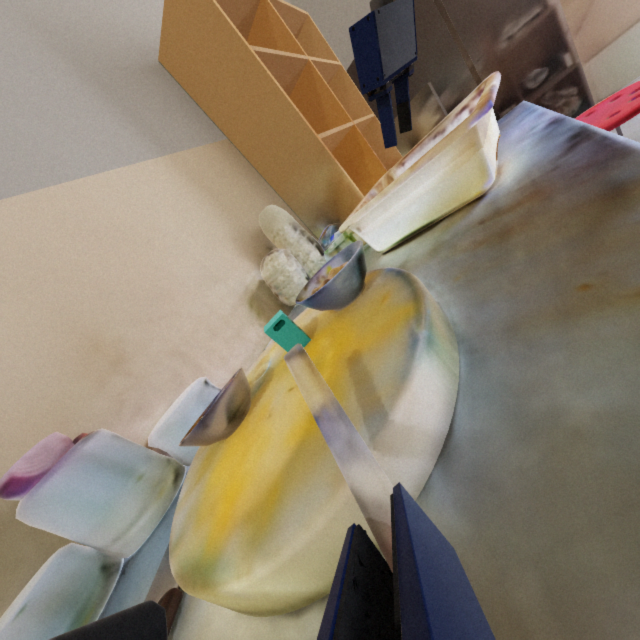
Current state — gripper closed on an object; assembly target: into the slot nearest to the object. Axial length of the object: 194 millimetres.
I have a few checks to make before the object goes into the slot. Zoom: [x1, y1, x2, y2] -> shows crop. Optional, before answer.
[210, 250, 380, 420]
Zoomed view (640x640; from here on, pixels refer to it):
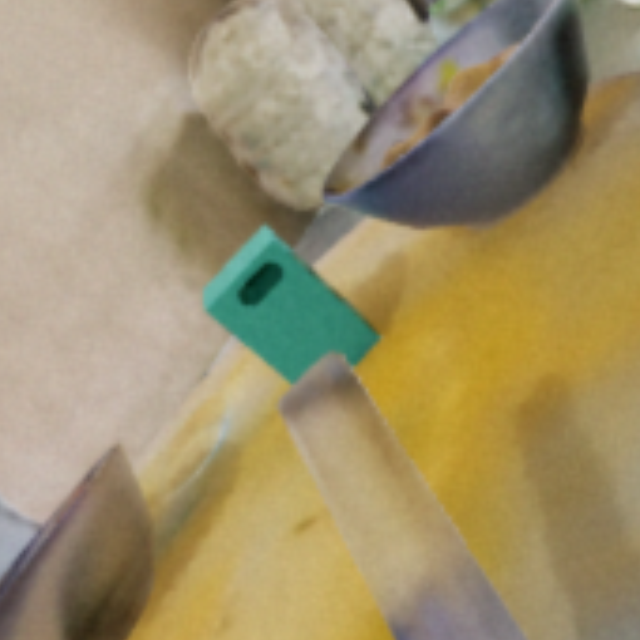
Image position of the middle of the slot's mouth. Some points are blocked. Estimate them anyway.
[260, 284]
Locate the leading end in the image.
[311, 383]
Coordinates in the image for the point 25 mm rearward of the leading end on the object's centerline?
[358, 465]
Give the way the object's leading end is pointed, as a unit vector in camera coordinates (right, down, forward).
[-0.44, -0.50, 0.75]
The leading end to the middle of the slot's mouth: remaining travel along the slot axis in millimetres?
Can't tell exactly from nearly end-on: roughly 147 to 181 mm. A look from the side would settle it.
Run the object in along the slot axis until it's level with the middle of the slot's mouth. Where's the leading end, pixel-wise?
[257, 256]
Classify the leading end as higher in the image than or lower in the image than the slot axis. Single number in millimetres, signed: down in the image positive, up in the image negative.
-11
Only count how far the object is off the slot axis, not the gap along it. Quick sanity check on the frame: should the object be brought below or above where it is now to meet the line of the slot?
Below
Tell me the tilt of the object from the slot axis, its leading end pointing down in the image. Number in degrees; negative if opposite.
-21
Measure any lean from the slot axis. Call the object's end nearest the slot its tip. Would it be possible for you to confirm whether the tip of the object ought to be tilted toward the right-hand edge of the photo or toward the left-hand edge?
It ought to be tilted toward the right-hand edge.
